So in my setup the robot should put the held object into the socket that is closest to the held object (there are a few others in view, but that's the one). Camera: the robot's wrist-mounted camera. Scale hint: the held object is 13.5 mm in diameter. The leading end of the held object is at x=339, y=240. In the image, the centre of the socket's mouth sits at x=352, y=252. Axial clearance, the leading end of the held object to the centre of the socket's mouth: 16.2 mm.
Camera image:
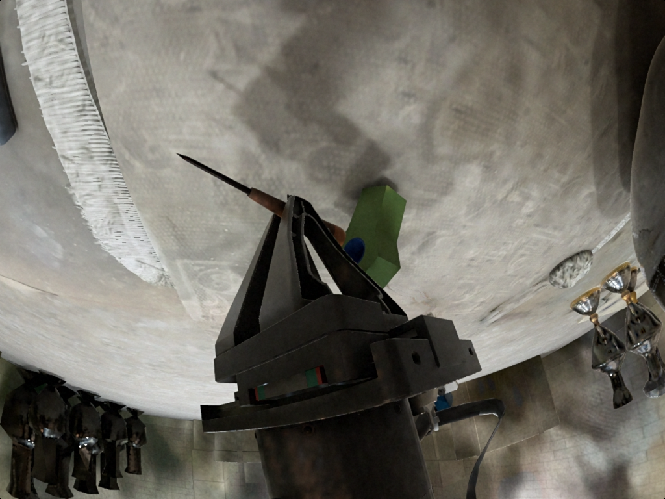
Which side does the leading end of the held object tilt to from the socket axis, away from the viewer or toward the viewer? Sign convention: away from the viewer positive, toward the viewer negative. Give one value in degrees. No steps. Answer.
+3
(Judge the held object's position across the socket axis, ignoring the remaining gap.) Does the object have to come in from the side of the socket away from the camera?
No
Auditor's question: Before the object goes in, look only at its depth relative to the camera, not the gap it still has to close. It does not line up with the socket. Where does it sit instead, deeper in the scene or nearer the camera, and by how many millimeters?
Nearer the camera, 3.8 mm
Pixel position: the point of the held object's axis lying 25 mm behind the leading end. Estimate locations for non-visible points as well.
x=308, y=223
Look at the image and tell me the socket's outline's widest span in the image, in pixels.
29
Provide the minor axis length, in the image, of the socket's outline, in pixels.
19
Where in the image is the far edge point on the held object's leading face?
x=334, y=237
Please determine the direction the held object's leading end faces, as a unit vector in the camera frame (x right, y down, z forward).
[0.69, 0.35, 0.63]
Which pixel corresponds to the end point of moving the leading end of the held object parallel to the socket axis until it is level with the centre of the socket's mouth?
x=358, y=249
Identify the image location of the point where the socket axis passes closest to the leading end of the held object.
x=334, y=243
